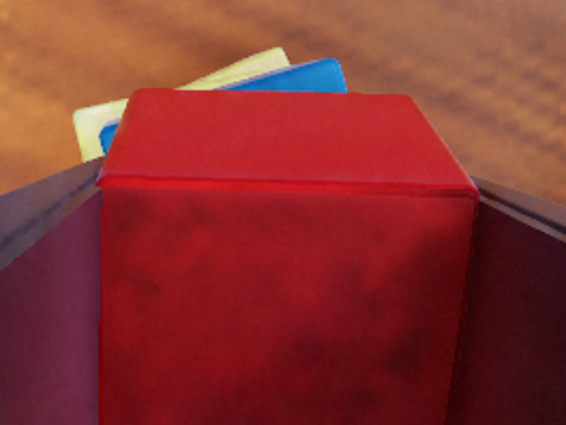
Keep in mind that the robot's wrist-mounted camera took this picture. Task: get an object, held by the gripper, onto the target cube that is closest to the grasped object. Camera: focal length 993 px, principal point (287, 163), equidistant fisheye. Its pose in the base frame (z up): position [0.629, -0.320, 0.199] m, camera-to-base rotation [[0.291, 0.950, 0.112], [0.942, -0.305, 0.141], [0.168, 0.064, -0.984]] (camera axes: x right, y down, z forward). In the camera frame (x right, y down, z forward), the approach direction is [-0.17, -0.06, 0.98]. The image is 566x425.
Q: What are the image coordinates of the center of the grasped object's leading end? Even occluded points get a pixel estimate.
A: (267, 222)
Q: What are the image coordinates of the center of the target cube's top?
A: (255, 213)
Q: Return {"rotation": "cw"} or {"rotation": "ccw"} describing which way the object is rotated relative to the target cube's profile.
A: {"rotation": "cw"}
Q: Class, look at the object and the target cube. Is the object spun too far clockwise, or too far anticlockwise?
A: clockwise
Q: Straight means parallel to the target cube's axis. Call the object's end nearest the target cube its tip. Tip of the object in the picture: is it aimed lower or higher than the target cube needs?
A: higher
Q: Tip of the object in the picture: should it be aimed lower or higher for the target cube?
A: lower
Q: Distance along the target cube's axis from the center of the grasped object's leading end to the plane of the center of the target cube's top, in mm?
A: Unclear from nearly end-on: probably 5 to 17 mm. A side view would help.
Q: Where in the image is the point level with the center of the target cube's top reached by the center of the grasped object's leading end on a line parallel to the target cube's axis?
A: (258, 214)
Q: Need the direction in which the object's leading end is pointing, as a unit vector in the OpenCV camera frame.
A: [-0.06, -0.32, 0.95]
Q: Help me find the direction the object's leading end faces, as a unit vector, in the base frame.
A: [-0.22, 0.18, -0.96]
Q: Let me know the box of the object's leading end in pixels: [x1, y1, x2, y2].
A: [129, 83, 418, 343]
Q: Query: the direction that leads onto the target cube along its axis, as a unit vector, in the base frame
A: [0.00, 0.00, -1.00]
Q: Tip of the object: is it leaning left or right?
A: Right.
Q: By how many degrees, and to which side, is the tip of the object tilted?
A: 6° to the right
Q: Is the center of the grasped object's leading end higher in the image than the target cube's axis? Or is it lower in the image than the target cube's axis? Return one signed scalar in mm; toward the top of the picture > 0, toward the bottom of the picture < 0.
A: -0.2
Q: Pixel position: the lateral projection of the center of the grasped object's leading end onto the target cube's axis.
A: (264, 221)
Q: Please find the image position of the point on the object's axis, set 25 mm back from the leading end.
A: (279, 334)
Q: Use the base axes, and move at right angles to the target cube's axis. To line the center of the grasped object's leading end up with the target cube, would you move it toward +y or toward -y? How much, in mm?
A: -y, 0.3 mm
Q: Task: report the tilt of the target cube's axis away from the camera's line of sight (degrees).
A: 10°
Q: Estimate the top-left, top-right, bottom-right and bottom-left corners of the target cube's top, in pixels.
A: (94, 129), (337, 53), (407, 291), (174, 371)
